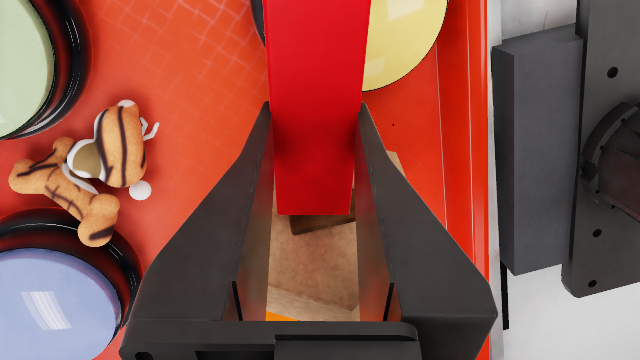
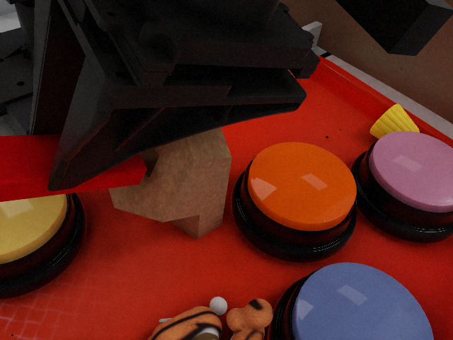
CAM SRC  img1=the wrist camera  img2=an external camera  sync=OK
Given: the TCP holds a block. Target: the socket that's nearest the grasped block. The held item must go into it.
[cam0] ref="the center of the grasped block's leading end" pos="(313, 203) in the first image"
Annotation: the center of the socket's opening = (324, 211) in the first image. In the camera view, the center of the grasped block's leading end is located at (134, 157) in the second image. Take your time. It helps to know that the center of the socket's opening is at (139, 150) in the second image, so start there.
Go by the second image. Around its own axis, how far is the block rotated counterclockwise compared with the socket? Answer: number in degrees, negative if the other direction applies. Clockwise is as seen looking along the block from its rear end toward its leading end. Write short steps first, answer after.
Across its leading end, its midline runs from (124, 139) to (144, 177)
Matched to the socket, that would run from (123, 142) to (145, 173)
So it's rolled about 11° clockwise
Final answer: -11

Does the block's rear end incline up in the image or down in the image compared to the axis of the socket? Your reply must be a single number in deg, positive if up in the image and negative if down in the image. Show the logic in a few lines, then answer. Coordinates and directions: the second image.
Leading end at (134, 157)
50 mm back along its center line: (40, 165)
If it were straight, that would be at (48, 161)
The difference has a component of 3.8 px down in the image
At about 2.13 px/mm, that's 3.8 / 2.13 = 1.8 mm
Its rear end leans asin(1.8 / 50) = 2° that way, so its leading end points up in the image
Final answer: -2

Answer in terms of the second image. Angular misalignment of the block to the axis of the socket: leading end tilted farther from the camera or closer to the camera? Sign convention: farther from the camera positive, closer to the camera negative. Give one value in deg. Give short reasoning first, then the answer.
Leading end at (134, 157)
50 mm back along its center line: (40, 165)
If it were straight, that would be at (48, 161)
The difference has a component of 10.6 px farther from the camera
At about 1.11 px/mm, that's 10.6 / 1.11 = 9.5 mm
Its rear end leans asin(9.5 / 50) = 11° that way, so its leading end points closer to the camera
Final answer: -11

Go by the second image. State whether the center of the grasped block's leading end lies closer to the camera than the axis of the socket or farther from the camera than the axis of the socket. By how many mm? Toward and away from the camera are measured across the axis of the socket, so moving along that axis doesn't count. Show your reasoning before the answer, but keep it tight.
The second image: leading end at (134, 157), socket at (139, 150)
The first image: leading end at (313, 203), socket at (324, 211)
Let g be the gap along the axis, d the offset away from the second image's camera, and s the offset downward in the second image
s ≈ 3.7 mm
In the second image it looks 2.8 mm out along the axis: 0.76 g + 0.65 d - 0.01 s = 2.8
In the first image it looks -4.2 mm across the axis (right is positive): 0.72 d - 0.69 s = -4.2
Solving: g = 5.7 mm, d = -2.3 mm
Final answer: 2.3 mm closer

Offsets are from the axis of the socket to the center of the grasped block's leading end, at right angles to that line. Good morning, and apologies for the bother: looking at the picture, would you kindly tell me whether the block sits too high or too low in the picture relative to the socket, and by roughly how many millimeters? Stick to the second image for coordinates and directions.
Too low, by 3.7 mm

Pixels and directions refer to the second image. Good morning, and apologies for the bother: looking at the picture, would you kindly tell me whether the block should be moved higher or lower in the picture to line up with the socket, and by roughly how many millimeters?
Higher, by 3.7 mm

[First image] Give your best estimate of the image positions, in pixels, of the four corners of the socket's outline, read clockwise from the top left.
(285, 203), (355, 187), (365, 219), (292, 236)

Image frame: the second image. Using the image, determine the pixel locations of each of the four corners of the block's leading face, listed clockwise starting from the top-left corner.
(128, 130), (148, 169), (140, 185), (121, 147)

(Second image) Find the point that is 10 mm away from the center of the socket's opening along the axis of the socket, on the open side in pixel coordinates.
(124, 151)

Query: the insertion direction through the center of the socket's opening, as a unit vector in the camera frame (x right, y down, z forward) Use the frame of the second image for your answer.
[0.62, -0.06, 0.78]

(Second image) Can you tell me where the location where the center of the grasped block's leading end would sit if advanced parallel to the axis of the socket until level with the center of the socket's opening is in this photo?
(142, 157)

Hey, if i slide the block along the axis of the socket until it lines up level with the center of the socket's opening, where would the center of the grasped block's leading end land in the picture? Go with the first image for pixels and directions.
(314, 210)
